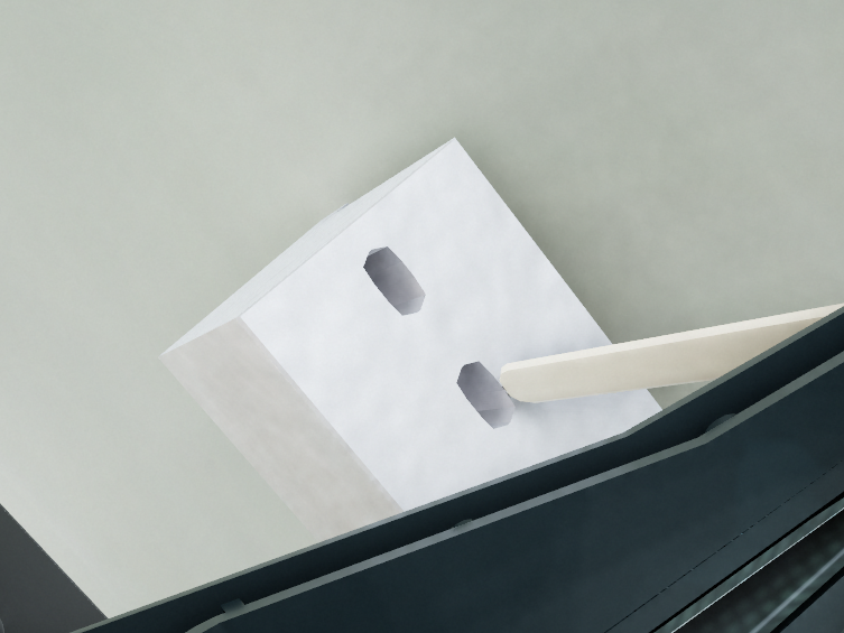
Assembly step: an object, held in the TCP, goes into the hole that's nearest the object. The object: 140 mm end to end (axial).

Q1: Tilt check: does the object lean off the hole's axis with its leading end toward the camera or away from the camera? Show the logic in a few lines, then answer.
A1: If it were straight, the object would be seen about 28° from end-on
It's seen about 39° from end-on
Its back end leans 39 - 28 = 11° away from the camera, so its leading end points toward the camera
Final answer: Toward
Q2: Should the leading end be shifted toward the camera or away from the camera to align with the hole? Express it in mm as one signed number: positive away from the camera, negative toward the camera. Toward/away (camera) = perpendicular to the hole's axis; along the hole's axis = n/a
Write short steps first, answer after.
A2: Leading end at (505, 385), hole at (486, 394)
Gap along the axis ≈ 1.7 mm
Pushed straight in, it lands at (499, 386)
Its miss has a component of 13.8 px away from the camera
Scale that way ≈ 7.48 px/mm
Offset = 13.8 / 7.48 = 1.8 mm
Final answer: -1.8
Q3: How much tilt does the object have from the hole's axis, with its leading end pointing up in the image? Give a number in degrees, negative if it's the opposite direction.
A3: 0
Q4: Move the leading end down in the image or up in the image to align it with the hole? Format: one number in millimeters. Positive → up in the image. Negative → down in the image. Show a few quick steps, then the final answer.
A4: Leading end at (505, 385), hole at (486, 394)
Gap along the axis ≈ 1.7 mm
Pushed straight in, it lands at (499, 386)
Its miss has a component of 6.2 px up in the image
Scale that way ≈ 8.4 px/mm
Offset = 6.2 / 8.4 = 0.7 mm
Final answer: -0.7
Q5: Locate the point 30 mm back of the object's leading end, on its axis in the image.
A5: (695, 355)
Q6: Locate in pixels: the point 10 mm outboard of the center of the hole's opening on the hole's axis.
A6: (526, 389)
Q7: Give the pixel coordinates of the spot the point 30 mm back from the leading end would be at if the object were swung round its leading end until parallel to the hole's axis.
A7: (650, 363)
